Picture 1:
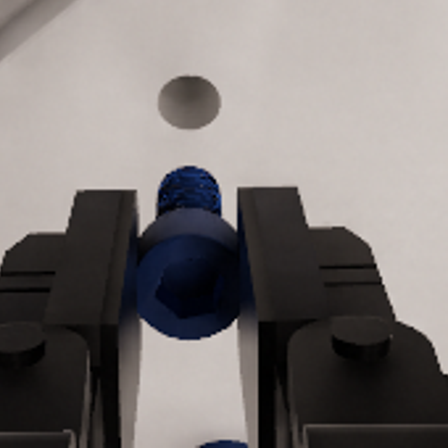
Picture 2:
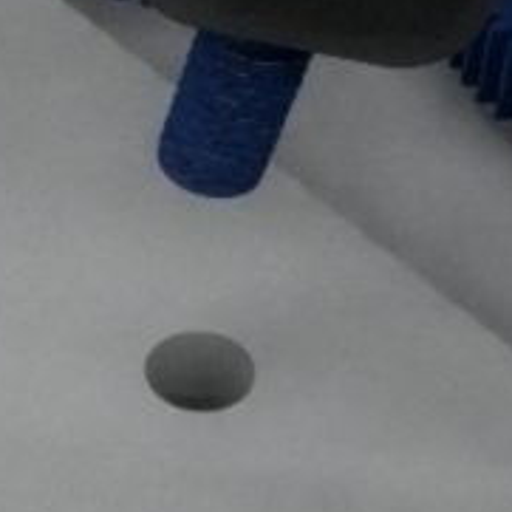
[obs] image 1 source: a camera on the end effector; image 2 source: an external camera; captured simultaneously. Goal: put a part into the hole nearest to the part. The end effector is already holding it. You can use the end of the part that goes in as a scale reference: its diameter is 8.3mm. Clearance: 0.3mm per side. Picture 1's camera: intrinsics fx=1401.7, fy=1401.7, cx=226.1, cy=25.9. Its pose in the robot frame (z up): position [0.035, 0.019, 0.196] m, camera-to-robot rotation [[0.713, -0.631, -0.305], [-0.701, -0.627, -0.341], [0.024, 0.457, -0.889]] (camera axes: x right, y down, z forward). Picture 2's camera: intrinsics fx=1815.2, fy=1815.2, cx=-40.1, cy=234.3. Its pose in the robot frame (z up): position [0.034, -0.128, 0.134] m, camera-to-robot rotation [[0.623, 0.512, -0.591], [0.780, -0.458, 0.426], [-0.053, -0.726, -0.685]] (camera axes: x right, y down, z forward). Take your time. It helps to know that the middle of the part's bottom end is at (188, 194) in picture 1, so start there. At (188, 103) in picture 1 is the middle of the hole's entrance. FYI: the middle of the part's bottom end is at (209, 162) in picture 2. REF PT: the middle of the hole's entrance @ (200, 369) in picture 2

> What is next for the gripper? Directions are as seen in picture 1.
Swing the part's back end 12.5 deg to the far side, pivoting on its leading end. Then push it straight in.
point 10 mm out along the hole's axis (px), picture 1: (188, 140)
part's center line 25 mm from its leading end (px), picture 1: (187, 276)
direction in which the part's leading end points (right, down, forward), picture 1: [-0.02, -0.25, 0.97]
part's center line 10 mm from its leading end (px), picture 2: (245, 59)
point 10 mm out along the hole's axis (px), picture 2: (204, 285)
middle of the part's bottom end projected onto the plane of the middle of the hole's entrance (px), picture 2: (197, 369)
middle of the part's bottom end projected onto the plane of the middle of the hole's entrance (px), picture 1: (188, 104)
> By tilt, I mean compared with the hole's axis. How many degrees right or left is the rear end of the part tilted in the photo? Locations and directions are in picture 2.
12.5° right.
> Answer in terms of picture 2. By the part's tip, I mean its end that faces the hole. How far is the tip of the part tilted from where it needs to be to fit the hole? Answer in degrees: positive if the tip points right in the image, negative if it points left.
-12.5°
